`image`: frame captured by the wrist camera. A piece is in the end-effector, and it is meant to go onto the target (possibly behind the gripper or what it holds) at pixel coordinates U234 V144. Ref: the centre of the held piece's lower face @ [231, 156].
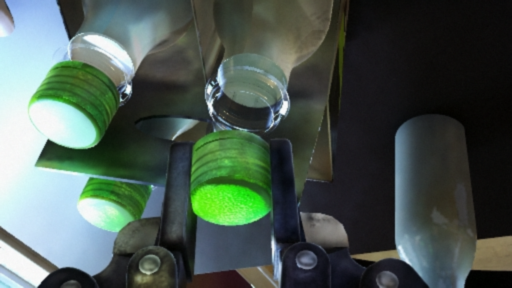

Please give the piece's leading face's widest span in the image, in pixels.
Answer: 83
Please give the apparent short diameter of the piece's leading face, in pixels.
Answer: 53
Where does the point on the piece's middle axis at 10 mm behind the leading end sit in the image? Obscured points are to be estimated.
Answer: [231, 182]
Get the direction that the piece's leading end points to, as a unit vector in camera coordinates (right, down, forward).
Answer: [-0.03, -0.75, 0.66]
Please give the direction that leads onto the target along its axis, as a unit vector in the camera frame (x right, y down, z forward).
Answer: [0.18, -0.73, 0.66]
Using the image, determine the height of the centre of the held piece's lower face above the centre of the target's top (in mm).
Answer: 5
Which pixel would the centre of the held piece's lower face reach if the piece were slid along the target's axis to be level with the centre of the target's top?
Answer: [234, 144]
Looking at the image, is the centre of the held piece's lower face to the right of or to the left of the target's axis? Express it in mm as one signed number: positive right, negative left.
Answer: 0
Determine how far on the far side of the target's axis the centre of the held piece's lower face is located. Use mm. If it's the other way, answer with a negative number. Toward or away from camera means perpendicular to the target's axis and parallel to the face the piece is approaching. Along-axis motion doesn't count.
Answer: 0
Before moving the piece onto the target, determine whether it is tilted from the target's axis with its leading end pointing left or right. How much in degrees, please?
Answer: 12° left
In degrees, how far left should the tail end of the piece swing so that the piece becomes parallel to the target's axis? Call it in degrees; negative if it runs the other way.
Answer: +12
